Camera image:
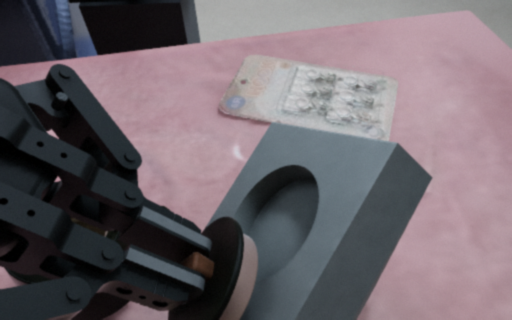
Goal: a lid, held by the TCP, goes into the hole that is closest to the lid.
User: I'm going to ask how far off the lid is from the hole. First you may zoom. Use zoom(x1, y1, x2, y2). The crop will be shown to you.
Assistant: zoom(110, 80, 350, 320)
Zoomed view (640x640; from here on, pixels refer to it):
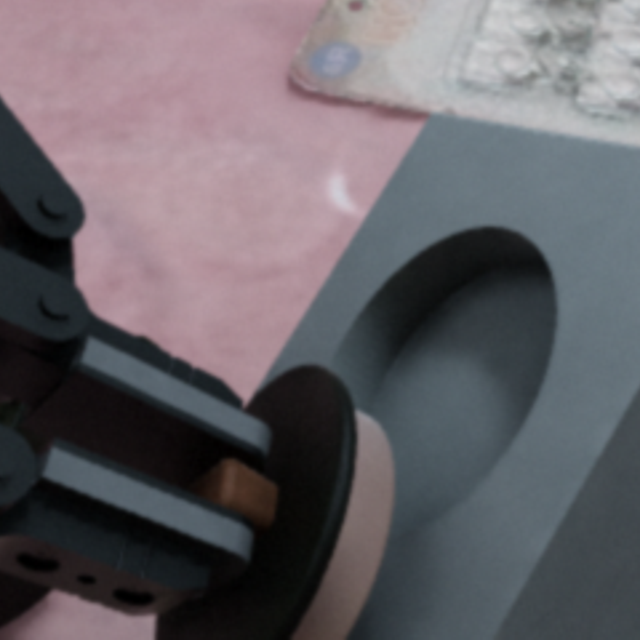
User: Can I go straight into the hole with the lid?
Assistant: Not yet. Swing the lid's back end 4° up in the image and 7° closer to the camera, pivoting on its leading end. Move the lid 38 mm up in the image and 5 mm farther from the camera. Then push it straight in.
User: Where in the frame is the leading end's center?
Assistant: (309, 550)
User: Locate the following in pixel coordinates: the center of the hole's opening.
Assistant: (423, 372)
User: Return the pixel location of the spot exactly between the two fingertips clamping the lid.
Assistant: (197, 499)
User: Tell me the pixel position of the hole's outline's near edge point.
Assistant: (528, 414)
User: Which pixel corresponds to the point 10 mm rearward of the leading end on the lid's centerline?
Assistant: (262, 531)
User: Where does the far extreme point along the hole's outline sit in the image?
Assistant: (342, 340)
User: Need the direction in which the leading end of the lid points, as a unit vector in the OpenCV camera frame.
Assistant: [0.80, 0.46, 0.39]
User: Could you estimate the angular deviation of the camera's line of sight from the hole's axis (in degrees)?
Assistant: 55°
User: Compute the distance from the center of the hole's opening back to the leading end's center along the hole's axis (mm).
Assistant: 7 mm
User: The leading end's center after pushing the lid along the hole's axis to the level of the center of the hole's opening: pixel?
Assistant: (338, 564)
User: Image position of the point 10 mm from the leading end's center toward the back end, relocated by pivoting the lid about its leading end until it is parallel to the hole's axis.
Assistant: (266, 529)
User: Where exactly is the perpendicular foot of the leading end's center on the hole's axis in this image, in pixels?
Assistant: (397, 355)
